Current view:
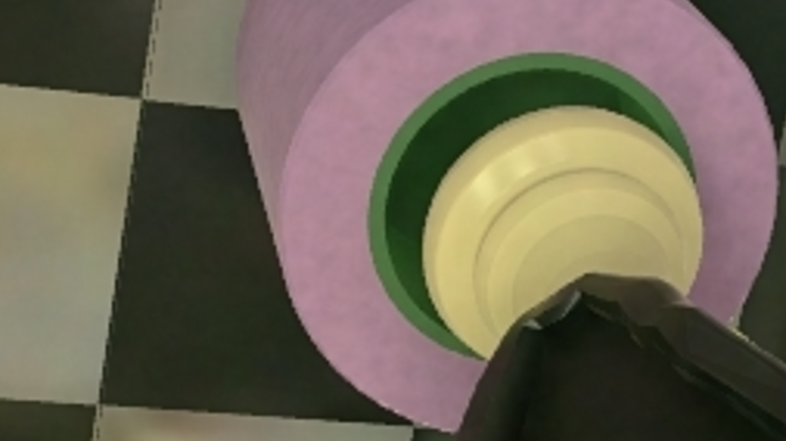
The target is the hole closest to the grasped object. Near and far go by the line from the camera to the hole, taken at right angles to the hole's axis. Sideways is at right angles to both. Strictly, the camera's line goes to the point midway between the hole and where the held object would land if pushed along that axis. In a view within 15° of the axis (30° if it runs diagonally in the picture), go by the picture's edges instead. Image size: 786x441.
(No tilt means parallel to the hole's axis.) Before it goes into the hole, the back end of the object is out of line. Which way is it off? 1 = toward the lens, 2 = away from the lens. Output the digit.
2
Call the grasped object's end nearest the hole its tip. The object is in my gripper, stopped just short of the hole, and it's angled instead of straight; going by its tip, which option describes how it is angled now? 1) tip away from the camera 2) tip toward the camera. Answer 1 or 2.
2
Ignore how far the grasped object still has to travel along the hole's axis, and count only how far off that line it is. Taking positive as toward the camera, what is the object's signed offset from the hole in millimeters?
-2.3 mm
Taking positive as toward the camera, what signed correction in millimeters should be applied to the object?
+2.3 mm
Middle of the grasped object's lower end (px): (557, 231)
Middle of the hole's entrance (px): (534, 211)
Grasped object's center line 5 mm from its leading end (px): (572, 256)
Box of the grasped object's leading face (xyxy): [420, 102, 690, 355]
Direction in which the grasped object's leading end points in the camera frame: [-0.22, -0.36, 0.91]
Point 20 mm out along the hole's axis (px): (589, 308)
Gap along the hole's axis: 1.1 mm
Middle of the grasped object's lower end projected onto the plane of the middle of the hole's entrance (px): (554, 226)
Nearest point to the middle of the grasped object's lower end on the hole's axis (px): (537, 216)
